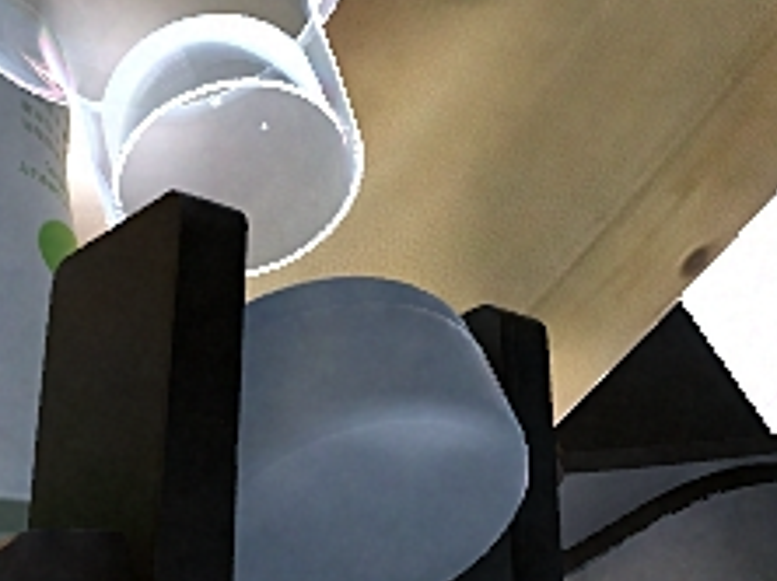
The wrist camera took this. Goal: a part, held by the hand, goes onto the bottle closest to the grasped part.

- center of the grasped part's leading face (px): (314, 402)
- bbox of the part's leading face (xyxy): [146, 274, 473, 511]
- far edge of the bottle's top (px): (266, 273)
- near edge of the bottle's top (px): (199, 76)
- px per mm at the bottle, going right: 10.9
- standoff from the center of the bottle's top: 16.9 mm
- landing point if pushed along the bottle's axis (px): (270, 277)

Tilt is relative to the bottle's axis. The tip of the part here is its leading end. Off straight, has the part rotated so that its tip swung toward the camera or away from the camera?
Away from the camera

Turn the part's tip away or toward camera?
toward

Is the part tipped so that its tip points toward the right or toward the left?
Its tip points toward the left.

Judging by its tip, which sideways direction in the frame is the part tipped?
Left

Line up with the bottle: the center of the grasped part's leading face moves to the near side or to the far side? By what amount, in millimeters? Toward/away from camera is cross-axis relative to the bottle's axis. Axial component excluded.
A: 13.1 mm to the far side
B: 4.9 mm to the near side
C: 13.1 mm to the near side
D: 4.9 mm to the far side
C

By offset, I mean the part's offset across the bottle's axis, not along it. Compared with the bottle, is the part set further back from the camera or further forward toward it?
Further back
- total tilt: 2 deg
